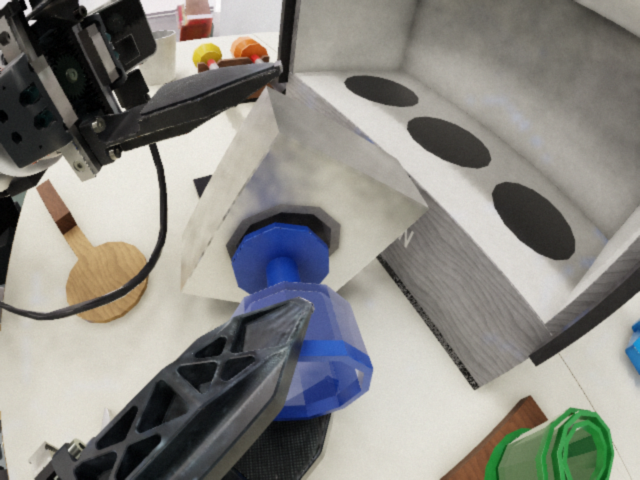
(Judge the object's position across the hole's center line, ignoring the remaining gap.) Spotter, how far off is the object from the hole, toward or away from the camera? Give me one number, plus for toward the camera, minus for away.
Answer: -1.1 mm
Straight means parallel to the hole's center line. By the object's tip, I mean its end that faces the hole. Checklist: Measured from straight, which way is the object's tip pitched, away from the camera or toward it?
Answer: The tip is pitched 14° away from the camera.
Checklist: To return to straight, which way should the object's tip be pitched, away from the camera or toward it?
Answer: The tip should be pitched 14° toward the camera.
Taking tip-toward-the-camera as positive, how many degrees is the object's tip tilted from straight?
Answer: -14 degrees
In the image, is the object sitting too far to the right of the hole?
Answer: No
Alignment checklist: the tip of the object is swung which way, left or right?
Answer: right
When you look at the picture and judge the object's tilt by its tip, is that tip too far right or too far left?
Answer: The tip is too far right.
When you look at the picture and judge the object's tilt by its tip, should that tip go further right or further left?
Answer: The tip should go further left.
